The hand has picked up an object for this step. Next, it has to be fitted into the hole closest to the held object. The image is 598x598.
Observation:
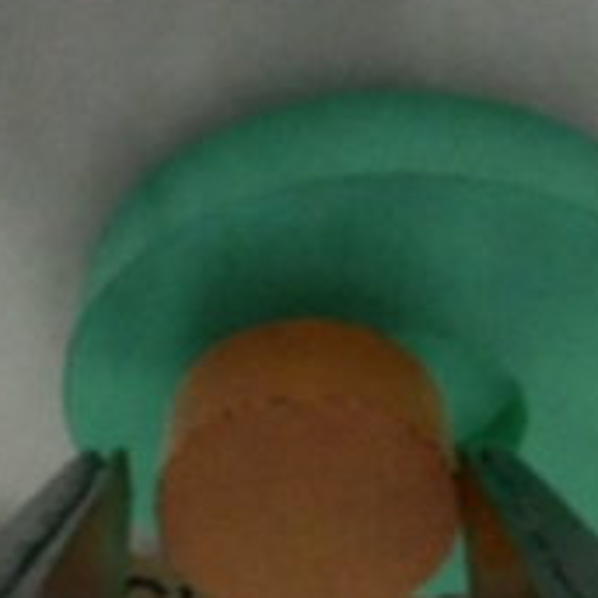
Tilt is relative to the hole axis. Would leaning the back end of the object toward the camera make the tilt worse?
Yes
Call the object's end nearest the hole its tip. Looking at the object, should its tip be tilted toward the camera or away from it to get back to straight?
toward
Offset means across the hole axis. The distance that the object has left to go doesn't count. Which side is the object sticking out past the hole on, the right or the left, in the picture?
left
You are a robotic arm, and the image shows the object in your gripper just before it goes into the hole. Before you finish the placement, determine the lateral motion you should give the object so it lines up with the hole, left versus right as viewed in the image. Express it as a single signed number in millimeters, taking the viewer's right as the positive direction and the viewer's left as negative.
+11 mm
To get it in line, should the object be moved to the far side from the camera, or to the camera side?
To the far side from the camera, 9 mm.
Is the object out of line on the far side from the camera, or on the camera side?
On the camera side, 9 mm.
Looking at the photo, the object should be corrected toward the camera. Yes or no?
No
